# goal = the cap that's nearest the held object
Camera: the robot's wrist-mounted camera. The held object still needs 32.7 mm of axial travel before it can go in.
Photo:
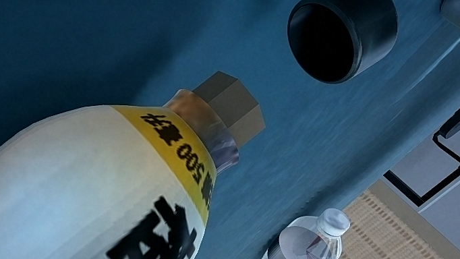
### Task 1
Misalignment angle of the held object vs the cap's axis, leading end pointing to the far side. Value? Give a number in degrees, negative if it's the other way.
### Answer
-4
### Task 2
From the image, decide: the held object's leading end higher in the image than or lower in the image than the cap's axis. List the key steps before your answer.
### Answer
Leading end at (237, 103), cap at (318, 44)
Gap along the axis ≈ 32.7 mm
Pushed straight in, it lands at (316, 53)
Its miss has a component of 7.0 px toward the bottom of the picture
Scale that way ≈ 3.07 px/mm
Offset = 7.0 / 3.07 = 2.3 mm
=> Lower
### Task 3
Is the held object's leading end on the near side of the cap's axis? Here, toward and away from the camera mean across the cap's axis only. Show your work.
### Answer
Leading end at (237, 103), cap at (318, 44)
Gap along the axis ≈ 32.7 mm
Pushed straight in, it lands at (316, 53)
Its miss has a component of 7.0 px to the far side
Scale that way ≈ 2.15 px/mm
Offset = 7.0 / 2.15 = 3.3 mm
=> No
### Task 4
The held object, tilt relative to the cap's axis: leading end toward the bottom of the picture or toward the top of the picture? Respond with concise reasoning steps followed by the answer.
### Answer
Leading end at (237, 103)
50 mm back along its center line: (114, 200)
If it were straight, that would be at (105, 186)
The difference has a component of 16.6 px toward the bottom of the picture
At about 3.28 px/mm, that's 16.6 / 3.28 = 5.1 mm
Its back end leans asin(5.1 / 50) = 6° that way, so its leading end points toward the top of the picture
=> Up
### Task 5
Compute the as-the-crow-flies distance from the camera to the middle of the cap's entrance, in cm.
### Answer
15.9 cm
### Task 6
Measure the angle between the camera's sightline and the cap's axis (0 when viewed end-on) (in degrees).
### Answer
52°
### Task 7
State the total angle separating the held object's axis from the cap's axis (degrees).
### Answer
7°
